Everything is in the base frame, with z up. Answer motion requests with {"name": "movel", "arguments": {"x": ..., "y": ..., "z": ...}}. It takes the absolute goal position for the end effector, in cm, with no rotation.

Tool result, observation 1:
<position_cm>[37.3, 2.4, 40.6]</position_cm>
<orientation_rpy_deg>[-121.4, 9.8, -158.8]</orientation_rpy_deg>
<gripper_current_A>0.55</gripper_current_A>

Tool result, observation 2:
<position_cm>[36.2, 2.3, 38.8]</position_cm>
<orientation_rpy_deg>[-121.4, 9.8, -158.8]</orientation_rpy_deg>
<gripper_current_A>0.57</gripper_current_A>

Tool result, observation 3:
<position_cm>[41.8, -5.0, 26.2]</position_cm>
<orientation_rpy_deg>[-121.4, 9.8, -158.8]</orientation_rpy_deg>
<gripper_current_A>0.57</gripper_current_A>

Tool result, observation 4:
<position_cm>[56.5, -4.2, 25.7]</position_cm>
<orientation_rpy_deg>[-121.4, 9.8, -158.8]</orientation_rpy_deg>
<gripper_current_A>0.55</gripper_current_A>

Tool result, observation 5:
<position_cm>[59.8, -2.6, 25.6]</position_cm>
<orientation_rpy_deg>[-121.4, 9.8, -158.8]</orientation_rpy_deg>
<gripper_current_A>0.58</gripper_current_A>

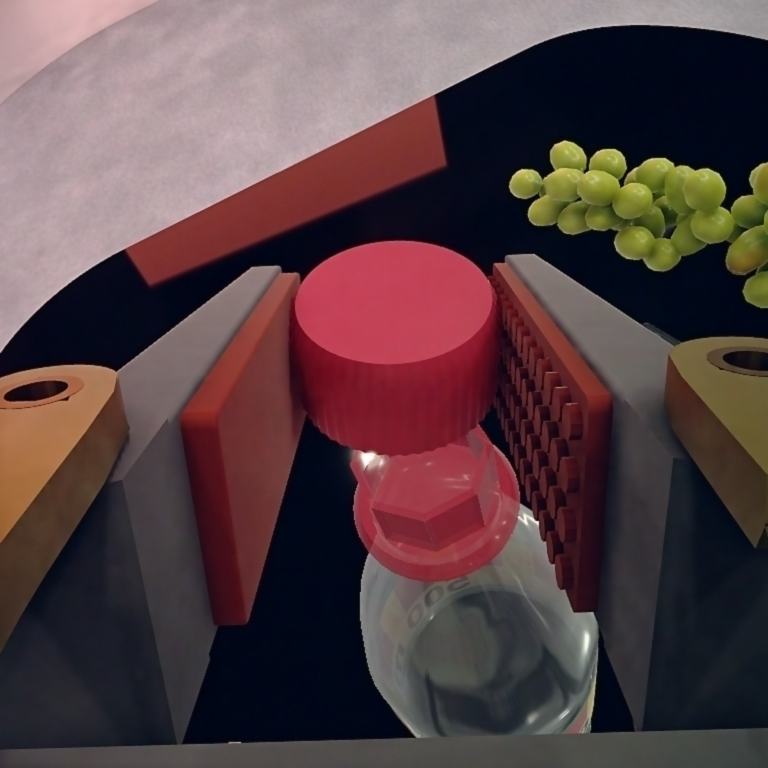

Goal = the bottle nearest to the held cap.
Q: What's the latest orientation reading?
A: [-121.4, 9.8, -158.8]

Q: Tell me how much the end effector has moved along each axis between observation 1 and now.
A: [22.5, -5.0, -15.0]

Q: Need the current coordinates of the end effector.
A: [59.8, -2.6, 25.6]
